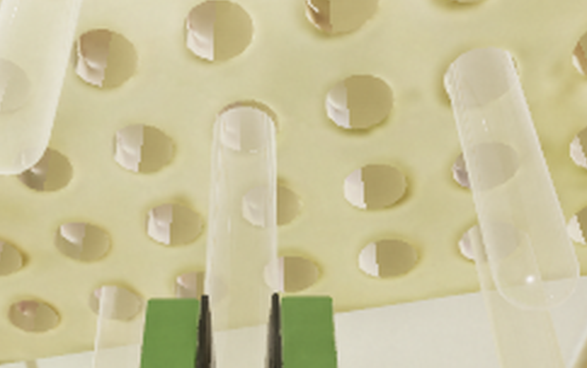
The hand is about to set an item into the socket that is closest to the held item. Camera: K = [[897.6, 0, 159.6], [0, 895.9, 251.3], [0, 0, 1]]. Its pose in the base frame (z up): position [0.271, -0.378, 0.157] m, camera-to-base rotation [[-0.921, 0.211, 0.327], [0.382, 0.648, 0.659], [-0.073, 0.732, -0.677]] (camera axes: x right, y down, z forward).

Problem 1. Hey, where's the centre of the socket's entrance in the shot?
[246, 126]
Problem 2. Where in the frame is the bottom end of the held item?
[244, 129]
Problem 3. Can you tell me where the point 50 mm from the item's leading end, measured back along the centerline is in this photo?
[240, 349]
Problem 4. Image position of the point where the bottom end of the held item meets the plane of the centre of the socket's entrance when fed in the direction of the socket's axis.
[244, 118]
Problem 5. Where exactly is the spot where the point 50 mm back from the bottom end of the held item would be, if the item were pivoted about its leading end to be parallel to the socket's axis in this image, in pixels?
[241, 348]
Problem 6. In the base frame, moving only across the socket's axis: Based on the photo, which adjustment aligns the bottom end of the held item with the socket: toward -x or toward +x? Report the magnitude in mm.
+x, 0.3 mm
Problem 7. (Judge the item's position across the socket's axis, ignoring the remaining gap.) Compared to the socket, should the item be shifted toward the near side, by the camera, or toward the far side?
Toward the far side, 1.9 mm.
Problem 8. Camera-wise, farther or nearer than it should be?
Nearer
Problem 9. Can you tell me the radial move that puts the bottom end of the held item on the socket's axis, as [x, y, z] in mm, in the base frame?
[0.3, 2.0, 0.0]
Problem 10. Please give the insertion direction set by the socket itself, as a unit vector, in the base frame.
[0.00, 0.00, -1.00]
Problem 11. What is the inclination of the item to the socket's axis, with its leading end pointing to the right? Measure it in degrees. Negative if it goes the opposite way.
0
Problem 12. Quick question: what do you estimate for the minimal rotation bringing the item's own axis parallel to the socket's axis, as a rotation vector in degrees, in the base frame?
[0, 0, 0]
